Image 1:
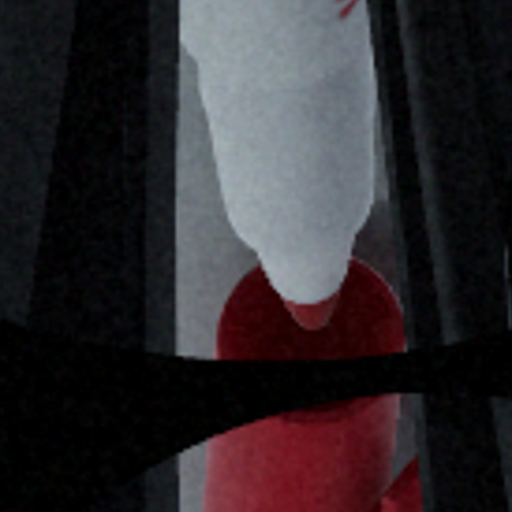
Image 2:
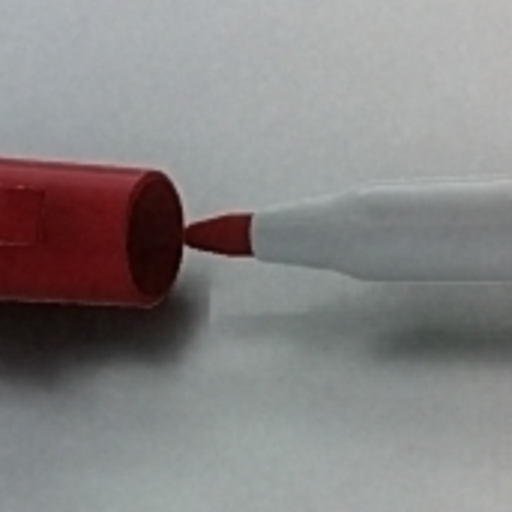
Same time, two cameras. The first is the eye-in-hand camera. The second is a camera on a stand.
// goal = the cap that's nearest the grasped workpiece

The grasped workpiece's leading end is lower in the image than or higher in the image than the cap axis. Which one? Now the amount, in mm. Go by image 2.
0 mm

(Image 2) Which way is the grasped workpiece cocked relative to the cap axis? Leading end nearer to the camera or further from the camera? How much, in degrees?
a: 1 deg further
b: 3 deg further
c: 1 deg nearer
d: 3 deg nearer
d

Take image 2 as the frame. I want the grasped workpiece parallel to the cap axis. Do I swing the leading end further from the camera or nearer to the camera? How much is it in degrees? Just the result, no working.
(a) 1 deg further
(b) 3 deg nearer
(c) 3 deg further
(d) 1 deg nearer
c

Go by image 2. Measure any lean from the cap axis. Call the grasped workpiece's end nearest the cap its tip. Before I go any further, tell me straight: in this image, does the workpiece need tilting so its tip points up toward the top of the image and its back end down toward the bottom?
Yes

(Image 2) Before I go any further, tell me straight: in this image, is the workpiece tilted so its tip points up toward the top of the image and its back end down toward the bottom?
No
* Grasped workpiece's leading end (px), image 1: (313, 318)
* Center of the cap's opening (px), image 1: (311, 334)
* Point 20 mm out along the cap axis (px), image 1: (327, 155)
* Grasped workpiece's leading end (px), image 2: (183, 236)
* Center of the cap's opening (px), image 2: (154, 238)
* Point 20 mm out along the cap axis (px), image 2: (384, 252)
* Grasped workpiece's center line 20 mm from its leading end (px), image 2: (420, 230)
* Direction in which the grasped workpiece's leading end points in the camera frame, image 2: [-0.92, 0.02, 0.40]
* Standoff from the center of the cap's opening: 3 mm
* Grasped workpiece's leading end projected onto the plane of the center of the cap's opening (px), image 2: (153, 234)
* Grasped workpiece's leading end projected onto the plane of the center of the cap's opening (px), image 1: (311, 340)

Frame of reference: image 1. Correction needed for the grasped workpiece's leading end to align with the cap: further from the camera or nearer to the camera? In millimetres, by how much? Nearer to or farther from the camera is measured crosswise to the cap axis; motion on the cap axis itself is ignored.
0 mm

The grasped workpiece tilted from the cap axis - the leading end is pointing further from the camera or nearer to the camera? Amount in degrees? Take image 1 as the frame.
Further, 2 deg

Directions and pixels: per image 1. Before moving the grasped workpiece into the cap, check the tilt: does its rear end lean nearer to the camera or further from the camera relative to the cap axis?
Nearer
